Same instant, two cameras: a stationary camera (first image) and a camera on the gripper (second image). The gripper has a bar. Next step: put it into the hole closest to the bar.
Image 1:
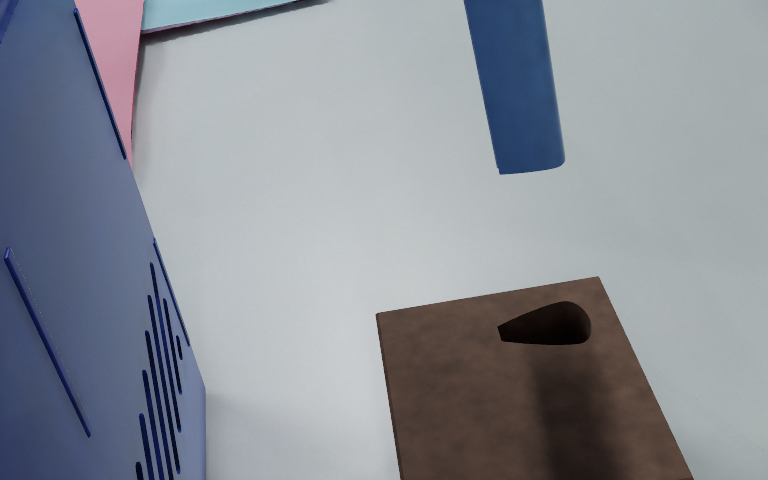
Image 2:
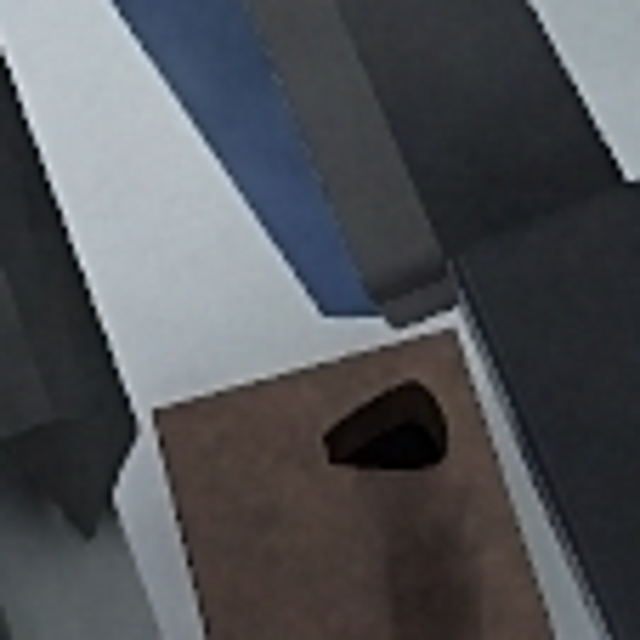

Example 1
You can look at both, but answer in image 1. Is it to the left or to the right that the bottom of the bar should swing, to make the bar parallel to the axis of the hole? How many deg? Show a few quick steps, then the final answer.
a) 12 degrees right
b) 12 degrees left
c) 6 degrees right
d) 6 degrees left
Bottom at (531, 162)
20 mm back along its center line: (515, 68)
If it were straight, that would be at (527, 66)
The difference has a component of 12.7 px to the left
At about 5.77 px/mm, that's 12.7 / 5.77 = 2.2 mm
Its rear end leans asin(2.2 / 20) = 6° that way, so its bottom points to the right
=> d
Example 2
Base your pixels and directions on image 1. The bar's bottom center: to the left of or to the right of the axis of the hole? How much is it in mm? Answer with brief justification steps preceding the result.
Bottom at (531, 162), hole at (544, 326)
Gap along the axis ≈ 29.8 mm
Pushed straight in, it lands at (536, 284)
Its miss has a component of 7.0 px to the left
Scale that way ≈ 5.05 px/mm
Offset = 7.0 / 5.05 = 1.4 mm
=> Left, 1.4 mm
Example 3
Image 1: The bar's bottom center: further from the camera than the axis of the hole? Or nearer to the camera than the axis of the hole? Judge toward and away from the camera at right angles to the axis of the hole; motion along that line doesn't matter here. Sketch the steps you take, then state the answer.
Bottom at (531, 162), hole at (544, 326)
Gap along the axis ≈ 29.8 mm
Pushed straight in, it lands at (536, 284)
Its miss has a component of 42.0 px further from the camera
Scale that way ≈ 3.28 px/mm
Offset = 42.0 / 3.28 = 12.8 mm
=> Further
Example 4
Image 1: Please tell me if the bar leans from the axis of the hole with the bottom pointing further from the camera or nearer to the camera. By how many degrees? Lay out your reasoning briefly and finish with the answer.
Bottom at (531, 162)
20 mm back along its center line: (515, 68)
If it were straight, that would be at (527, 66)
The difference has a component of 1.0 px nearer to the camera
At about 2.63 px/mm, that's 1.0 / 2.63 = 0.4 mm
Its rear end leans asin(0.4 / 20) = 1° that way, so its bottom points further from the camera
=> Further, 1 degree
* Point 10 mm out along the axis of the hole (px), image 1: (543, 287)
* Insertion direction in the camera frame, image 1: [0.12, 0.80, 0.59]
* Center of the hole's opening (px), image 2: (385, 433)
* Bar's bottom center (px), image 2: (365, 294)
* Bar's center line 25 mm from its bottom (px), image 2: (339, 246)
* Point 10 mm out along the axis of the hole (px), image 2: (384, 419)
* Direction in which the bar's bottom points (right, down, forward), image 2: [0.22, 0.39, 0.89]
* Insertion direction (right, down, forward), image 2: [0.12, 0.42, 0.90]
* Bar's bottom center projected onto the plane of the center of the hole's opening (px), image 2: (369, 346)
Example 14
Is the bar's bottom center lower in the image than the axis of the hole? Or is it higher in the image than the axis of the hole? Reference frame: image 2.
Higher
